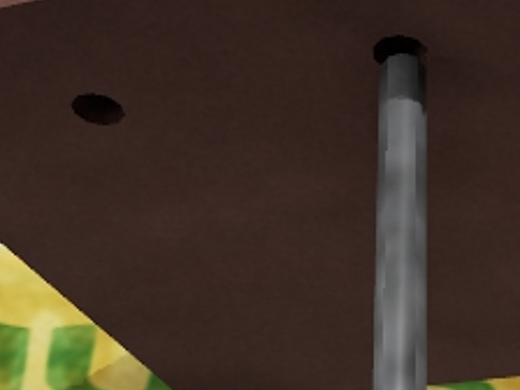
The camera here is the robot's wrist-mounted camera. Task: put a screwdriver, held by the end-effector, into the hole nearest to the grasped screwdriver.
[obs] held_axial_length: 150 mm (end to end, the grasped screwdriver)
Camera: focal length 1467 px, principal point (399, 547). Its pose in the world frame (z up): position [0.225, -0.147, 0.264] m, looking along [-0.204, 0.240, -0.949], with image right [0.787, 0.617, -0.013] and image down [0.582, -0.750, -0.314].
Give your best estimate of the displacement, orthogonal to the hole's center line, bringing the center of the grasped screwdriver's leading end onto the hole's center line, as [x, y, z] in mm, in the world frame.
[-0.3, -0.2, 0.8]
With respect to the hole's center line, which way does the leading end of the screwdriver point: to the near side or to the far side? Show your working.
Leading end at (403, 68)
30 mm back along its center line: (401, 289)
If it were straight, that would be at (387, 319)
The difference has a component of 26.0 px to the near side
At about 4.73 px/mm, that's 26.0 / 4.73 = 5.5 mm
Its tail end leans asin(5.5 / 30) = 11° that way, so its leading end points to the far side
=> far side
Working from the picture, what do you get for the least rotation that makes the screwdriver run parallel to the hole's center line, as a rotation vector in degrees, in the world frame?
[9, 6, -3]
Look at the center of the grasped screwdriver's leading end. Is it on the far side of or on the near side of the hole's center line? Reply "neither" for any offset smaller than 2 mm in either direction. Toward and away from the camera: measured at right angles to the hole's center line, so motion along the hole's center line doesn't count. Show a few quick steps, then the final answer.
Leading end at (403, 68), hole at (400, 53)
Gap along the axis ≈ 1.3 mm
Pushed straight in, it lands at (403, 58)
Its miss has a component of 4.7 px to the far side
Scale that way ≈ 5.86 px/mm
Offset = 4.7 / 5.86 = 0.8 mm
=> neither
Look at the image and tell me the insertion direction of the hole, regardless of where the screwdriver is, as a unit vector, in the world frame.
[-0.57, 0.82, 0.00]
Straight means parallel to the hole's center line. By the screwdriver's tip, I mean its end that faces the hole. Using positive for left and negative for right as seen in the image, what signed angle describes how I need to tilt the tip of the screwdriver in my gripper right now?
-2°
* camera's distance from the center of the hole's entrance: 16.6 cm
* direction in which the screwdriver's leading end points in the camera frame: [0.01, -0.88, 0.48]
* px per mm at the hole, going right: 9.3
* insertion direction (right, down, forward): [0.05, -0.95, 0.31]
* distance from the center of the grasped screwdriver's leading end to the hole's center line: 0.9 mm
